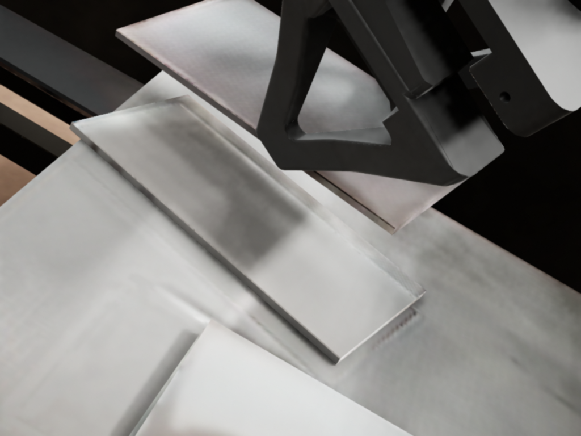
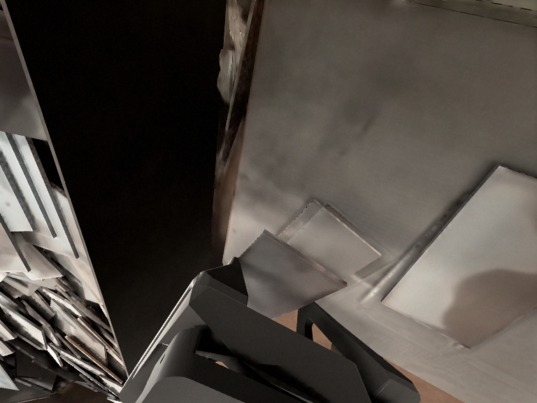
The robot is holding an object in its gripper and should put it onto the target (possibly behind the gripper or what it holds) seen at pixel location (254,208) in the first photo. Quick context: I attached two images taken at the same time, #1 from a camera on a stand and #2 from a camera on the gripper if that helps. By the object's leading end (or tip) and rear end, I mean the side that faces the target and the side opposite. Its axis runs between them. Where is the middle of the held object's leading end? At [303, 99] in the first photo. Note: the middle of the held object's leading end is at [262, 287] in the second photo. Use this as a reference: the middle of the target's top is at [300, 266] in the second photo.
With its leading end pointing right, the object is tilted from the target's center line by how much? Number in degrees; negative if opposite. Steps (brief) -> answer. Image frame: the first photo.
Leading end at [303, 99]
10 mm back along its center line: [311, 73]
If it were straight, that would be at [317, 74]
The difference has a component of 4.9 px left
At about 3.13 px/mm, that's 4.9 / 3.13 = 1.6 mm
Its rear end leans asin(1.6 / 10) = 9° that way, so its leading end points right
=> 9

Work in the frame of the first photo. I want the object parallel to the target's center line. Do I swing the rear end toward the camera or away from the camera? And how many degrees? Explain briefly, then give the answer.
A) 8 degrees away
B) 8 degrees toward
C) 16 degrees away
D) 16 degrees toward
If it were straight, the object would be seen about 66° from end-on
It's seen about 58° from end-on
Its rear end leans 66 - 58 = 8° toward the camera, so its leading end points away from the camera
=> A

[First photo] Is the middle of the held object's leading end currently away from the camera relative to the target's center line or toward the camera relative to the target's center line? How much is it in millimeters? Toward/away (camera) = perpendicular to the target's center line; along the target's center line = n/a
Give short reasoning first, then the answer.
The first photo: leading end at [303, 99], target at [254, 208]
The second photo: leading end at [262, 287], target at [300, 266]
Let g be the gap along the axis, d the offset away from the first photo's camera, and s the offset to the right in the first photo
s ≈ -2.8 mm
In the first photo it looks 38.9 mm out along the axis: 0.85 g + 0.52 d = 38.9
In the second photo it looks -18.6 mm across the axis (right is positive): -1.0 d - 0.06 s = -18.6
Solving: g = 34.3 mm, d = 18.8 mm
=> Away, 18.8 mm

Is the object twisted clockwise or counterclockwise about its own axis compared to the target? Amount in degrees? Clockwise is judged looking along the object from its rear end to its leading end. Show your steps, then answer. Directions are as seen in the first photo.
Across its leading end, its midline runs from [179, 15] to [444, 195]
Matched to the target, that would run from [176, 16] to [447, 194]
So it's rolled about 2° clockwise
=> Clockwise, 2 degrees

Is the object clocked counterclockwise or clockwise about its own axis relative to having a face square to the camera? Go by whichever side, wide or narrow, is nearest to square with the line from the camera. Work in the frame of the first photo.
Clockwise

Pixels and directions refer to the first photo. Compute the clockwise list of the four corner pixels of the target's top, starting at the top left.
[70, 121], [188, 93], [427, 290], [340, 359]

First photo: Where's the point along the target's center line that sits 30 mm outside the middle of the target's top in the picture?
[293, 136]

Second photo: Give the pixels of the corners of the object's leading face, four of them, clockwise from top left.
[264, 228], [347, 282], [260, 323], [205, 290]

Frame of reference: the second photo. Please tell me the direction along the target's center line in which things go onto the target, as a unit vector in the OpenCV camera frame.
[0.41, -0.43, 0.80]

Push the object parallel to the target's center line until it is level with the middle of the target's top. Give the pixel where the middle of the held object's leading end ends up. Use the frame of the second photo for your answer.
[279, 259]

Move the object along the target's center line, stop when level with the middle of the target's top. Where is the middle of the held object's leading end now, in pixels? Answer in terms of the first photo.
[260, 179]

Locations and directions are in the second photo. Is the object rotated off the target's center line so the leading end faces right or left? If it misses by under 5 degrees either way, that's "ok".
Left

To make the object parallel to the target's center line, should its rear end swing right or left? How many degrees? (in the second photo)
Left, 9 degrees
